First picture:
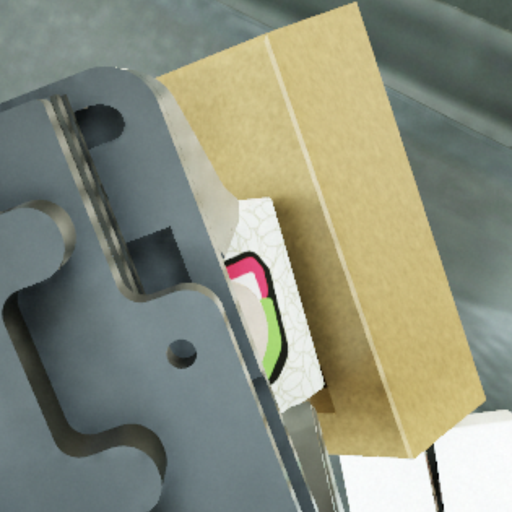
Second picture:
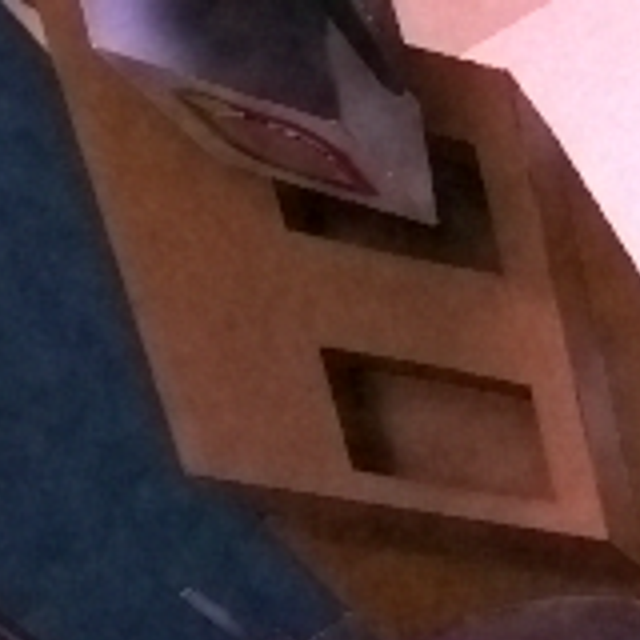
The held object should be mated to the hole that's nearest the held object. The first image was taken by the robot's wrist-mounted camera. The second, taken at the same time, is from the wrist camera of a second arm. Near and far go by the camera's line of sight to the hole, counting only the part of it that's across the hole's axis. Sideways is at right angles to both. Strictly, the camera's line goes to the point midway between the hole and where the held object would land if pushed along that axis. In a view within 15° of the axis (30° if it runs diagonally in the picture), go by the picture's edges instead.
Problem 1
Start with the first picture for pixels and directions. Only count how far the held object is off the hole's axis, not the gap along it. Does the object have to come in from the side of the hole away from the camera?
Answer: No
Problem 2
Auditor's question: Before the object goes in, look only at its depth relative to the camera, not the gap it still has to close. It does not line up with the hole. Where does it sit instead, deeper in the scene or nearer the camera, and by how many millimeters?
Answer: Nearer the camera, 7.5 mm
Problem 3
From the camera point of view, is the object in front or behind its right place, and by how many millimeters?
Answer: In front, 7.5 mm
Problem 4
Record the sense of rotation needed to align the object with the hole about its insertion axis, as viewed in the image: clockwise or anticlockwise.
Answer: anticlockwise
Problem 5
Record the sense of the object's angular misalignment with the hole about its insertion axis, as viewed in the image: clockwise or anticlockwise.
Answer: clockwise
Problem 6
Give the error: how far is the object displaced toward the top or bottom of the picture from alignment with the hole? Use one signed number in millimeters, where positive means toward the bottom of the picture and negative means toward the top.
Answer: -5.3 mm
